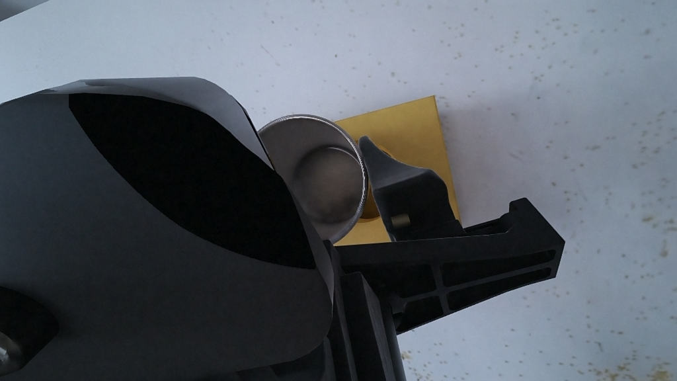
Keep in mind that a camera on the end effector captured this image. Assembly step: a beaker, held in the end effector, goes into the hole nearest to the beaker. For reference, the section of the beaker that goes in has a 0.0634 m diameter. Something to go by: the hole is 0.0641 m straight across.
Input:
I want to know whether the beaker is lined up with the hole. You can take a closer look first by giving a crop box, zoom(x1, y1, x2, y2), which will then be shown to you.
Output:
zoom(220, 60, 480, 320)
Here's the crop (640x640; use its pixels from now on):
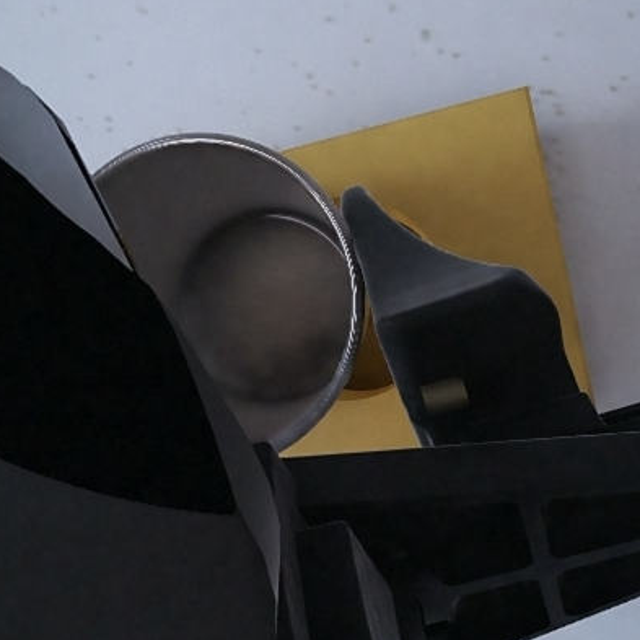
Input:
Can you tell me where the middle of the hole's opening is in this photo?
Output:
(342,298)
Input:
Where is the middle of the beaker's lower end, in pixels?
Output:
(272,305)
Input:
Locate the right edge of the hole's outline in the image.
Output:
(447,297)
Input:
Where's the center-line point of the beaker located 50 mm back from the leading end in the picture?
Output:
(231,304)
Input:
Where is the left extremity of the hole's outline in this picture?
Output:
(245,299)
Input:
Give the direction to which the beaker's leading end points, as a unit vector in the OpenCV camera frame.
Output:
[0.17, -0.02, 0.98]
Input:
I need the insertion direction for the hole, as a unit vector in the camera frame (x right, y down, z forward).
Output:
[0.24, 0.00, 0.97]
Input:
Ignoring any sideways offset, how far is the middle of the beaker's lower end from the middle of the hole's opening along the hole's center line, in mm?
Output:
Can't tell exactly when looking along the axis: probably 0 to 7 mm. A look from the side would settle it.
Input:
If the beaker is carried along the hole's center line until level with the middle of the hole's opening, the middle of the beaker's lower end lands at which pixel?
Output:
(274,305)
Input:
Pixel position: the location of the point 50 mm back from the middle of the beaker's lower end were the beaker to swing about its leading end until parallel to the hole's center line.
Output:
(218,300)
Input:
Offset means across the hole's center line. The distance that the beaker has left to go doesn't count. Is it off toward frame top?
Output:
No
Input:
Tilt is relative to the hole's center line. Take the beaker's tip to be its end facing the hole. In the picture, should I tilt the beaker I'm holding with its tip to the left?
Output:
No
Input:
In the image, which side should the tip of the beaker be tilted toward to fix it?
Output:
Right
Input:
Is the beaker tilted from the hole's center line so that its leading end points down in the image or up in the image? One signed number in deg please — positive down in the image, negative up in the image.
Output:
-1.2
